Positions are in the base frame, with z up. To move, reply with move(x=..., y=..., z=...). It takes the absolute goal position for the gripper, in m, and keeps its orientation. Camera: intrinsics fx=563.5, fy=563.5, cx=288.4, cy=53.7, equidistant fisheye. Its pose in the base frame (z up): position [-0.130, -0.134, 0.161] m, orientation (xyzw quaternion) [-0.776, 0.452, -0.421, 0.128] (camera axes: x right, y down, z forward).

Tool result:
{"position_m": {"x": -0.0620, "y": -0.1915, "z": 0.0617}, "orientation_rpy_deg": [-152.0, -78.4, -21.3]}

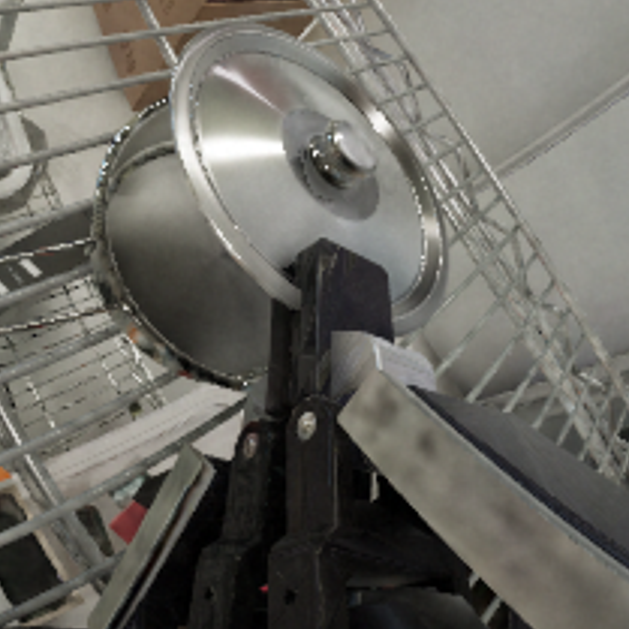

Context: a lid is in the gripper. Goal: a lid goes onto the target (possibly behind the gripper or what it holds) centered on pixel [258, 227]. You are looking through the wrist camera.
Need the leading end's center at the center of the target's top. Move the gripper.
move(x=-0.0682, y=-0.1905, z=0.0326)

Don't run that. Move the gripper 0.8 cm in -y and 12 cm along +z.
move(x=-0.0620, y=-0.1995, z=0.1817)

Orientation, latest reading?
[-152.0, -78.4, -21.3]
